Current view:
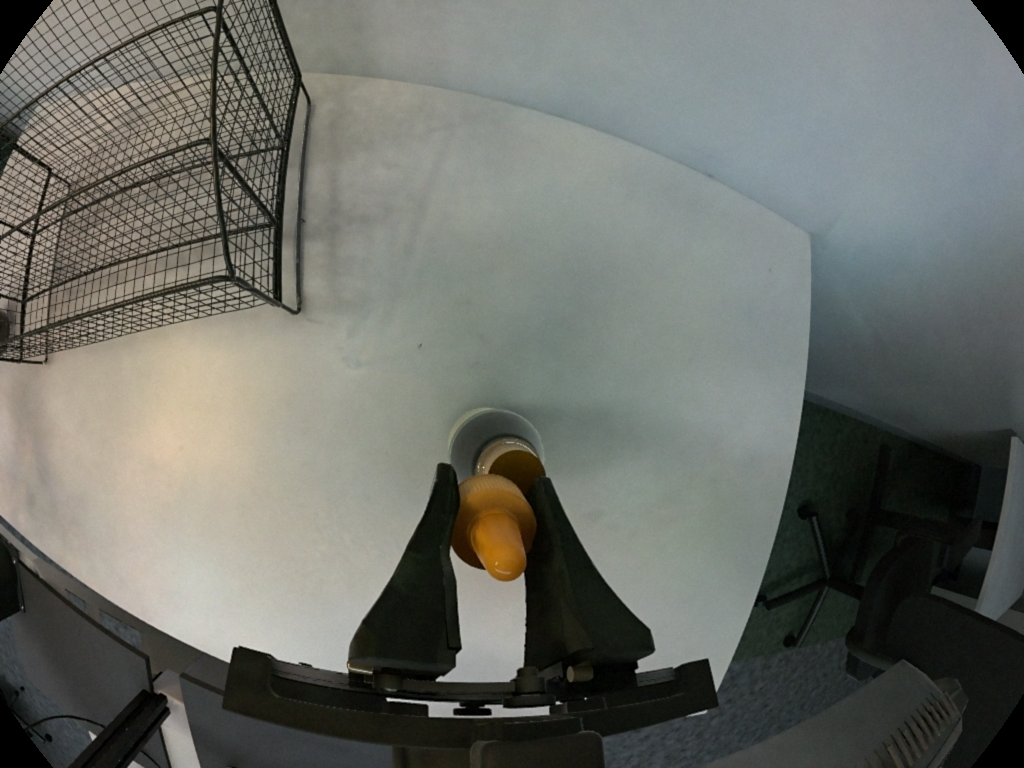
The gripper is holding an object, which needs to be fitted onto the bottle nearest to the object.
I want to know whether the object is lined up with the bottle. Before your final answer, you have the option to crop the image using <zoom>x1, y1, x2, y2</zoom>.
<zoom>300, 370, 530, 600</zoom>
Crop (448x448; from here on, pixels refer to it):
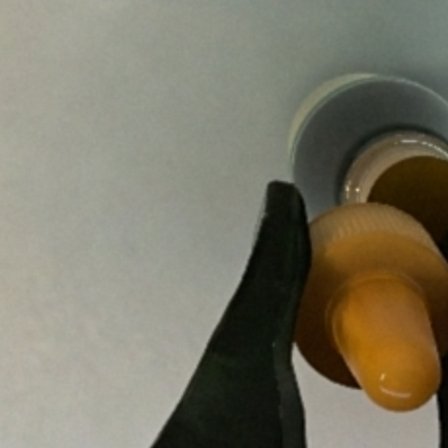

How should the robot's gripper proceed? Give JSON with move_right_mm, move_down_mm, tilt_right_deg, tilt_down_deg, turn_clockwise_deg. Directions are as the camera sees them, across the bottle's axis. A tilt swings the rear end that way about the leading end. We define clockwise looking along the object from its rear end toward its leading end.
{"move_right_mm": 15.2, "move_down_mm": -8.8, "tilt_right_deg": -2, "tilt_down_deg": -5, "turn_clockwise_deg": 0}
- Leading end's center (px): (361, 278)
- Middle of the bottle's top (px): (422, 213)
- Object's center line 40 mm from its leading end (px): (399, 370)
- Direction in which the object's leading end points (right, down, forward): [-0.20, -0.04, 0.98]

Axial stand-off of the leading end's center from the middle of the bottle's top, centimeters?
Unclear when looking along the axis: roughly 1.60 to 3.50 cm. A look from the side would help.
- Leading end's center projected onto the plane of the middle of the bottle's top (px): (352, 254)
